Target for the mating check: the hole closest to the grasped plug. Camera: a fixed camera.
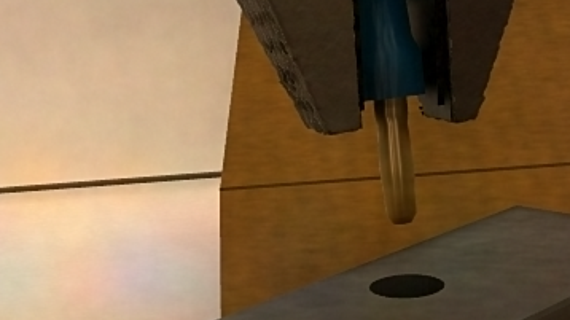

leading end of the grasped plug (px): (402, 224)
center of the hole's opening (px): (406, 285)
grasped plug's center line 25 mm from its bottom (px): (381, 14)
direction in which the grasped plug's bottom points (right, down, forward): [0.12, 0.99, 0.12]
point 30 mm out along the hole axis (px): (395, 36)
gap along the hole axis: 7 mm
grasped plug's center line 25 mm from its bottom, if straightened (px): (393, 14)
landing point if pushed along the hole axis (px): (405, 281)
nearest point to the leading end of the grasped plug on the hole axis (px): (404, 228)
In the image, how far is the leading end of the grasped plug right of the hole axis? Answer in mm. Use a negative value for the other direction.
0
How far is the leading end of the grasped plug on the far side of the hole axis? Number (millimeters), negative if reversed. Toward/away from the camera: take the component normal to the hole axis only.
2
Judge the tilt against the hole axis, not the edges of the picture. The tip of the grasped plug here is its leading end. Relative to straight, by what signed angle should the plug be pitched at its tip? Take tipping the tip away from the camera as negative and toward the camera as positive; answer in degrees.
-9.5°
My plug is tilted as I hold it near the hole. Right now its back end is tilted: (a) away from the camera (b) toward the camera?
a
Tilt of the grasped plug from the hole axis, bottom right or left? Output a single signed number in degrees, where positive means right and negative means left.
3.2
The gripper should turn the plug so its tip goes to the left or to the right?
So the tip goes to the left.
